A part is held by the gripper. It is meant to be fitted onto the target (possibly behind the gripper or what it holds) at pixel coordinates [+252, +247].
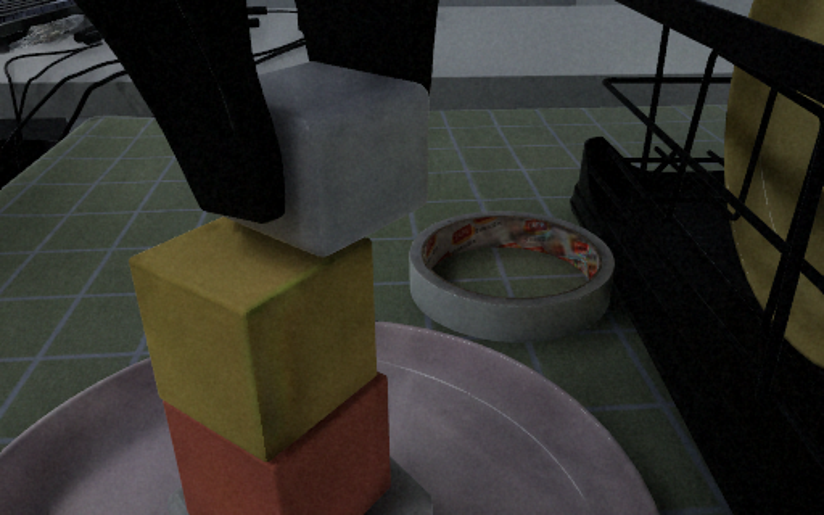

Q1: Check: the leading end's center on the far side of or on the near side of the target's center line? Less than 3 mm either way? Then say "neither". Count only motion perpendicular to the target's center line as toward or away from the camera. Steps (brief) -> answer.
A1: Leading end at (321, 211), target at (252, 247)
Gap along the axis ≈ 2.1 mm
Pushed straight on, it lands at (322, 220)
Its miss has a component of 19.7 px to the far side
Scale that way ≈ 2.1 px/mm
Offset = 19.7 / 2.1 = 9.4 mm
So: Far side

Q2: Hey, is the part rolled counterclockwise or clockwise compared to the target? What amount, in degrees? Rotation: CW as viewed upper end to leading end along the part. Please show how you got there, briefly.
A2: Across its leading end, its midline runs from (262, 238) to (372, 188)
Matched to the target, that would run from (265, 240) to (369, 187)
So it's rolled about 3° clockwise
So: Clockwise, 3°

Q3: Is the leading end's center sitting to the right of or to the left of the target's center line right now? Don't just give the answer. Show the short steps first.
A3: Leading end at (321, 211), target at (252, 247)
Gap along the axis ≈ 2.1 mm
Pushed straight on, it lands at (322, 220)
Its miss has a component of 72.0 px right
Scale that way ≈ 4.95 px/mm
Offset = 72.0 / 4.95 = 14.5 mm
So: Right

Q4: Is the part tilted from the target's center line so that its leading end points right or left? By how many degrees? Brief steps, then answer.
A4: Leading end at (321, 211)
20 mm back along its center line: (315, 119)
If it were straight, that would be at (314, 119)
The difference has a component of 0.5 px right
At about 5.1 px/mm, that's 0.5 / 5.1 = 0.1 mm
Its upper end leans asin(0.1 / 20) = 0° that way
So: 0°

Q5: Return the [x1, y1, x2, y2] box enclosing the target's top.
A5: [124, 199, 374, 312]

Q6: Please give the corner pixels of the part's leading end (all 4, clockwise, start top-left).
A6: (209, 216), (320, 171), (430, 207), (322, 265)

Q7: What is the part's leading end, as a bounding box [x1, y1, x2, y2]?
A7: [209, 171, 430, 265]

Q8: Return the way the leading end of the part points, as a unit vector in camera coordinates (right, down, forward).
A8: [0.00, 0.88, 0.48]

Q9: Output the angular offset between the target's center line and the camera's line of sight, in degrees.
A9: 64°
